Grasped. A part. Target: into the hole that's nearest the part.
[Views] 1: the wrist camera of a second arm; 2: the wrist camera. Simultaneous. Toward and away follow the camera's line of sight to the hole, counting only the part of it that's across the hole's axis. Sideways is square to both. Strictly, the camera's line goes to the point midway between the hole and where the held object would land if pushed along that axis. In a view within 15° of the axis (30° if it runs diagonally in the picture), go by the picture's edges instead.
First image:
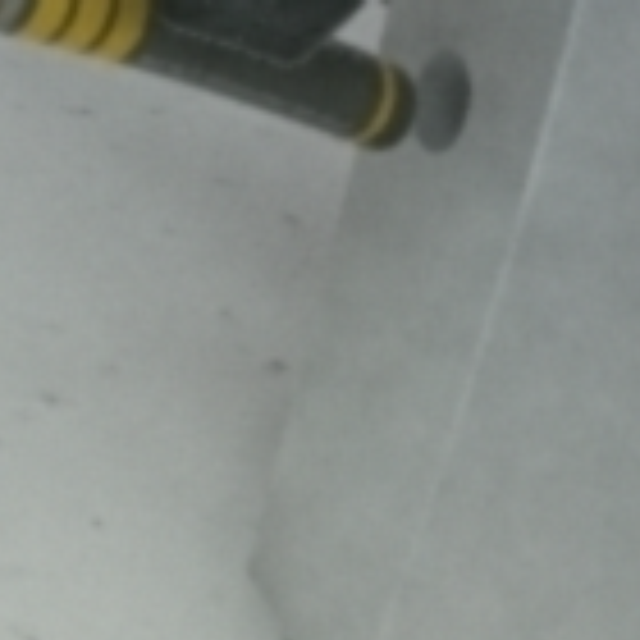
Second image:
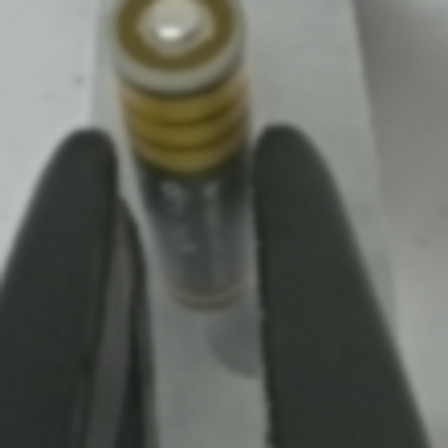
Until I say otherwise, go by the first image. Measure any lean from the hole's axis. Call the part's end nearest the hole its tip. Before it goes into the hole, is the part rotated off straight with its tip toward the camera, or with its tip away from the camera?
It's rotated with its tip away from the camera.
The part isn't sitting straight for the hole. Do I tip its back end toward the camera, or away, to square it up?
Away
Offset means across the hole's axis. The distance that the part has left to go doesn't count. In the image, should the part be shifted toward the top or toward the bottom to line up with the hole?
Toward the top
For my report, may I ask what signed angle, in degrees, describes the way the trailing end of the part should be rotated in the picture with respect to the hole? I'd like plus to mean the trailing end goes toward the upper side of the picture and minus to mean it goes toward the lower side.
-6°
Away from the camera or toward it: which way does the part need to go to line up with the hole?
away
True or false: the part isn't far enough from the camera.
True
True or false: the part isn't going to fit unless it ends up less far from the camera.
False
